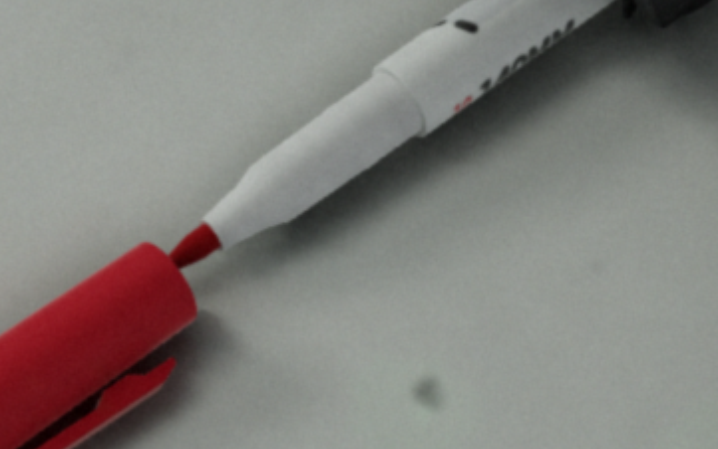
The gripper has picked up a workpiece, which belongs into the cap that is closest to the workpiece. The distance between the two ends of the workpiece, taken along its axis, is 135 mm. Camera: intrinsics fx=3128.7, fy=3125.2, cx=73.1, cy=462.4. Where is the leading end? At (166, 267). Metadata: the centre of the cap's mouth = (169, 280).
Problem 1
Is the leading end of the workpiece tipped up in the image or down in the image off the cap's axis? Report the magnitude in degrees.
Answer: 1 degree down
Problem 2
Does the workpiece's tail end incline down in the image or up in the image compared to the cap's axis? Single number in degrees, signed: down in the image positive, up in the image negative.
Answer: -1
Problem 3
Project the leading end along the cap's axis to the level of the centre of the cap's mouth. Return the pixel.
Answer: (156, 274)
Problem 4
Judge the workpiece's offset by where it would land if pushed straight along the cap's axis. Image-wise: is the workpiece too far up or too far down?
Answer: Too far up
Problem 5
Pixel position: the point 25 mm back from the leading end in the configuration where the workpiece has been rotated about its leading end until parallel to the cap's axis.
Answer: (332, 154)
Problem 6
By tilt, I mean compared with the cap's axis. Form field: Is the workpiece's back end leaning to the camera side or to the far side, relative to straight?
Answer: The back end leans 2° to the camera side.
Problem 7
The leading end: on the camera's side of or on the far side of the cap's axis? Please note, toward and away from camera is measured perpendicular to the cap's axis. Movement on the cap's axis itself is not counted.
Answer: Far side
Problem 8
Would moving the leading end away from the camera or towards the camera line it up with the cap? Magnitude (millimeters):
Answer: 3 mm towards
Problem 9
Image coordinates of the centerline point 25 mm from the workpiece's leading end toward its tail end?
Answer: (332, 149)
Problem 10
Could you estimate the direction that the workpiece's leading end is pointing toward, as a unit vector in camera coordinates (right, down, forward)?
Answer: [-0.79, 0.57, -0.23]
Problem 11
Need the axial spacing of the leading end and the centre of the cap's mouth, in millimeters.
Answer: 2
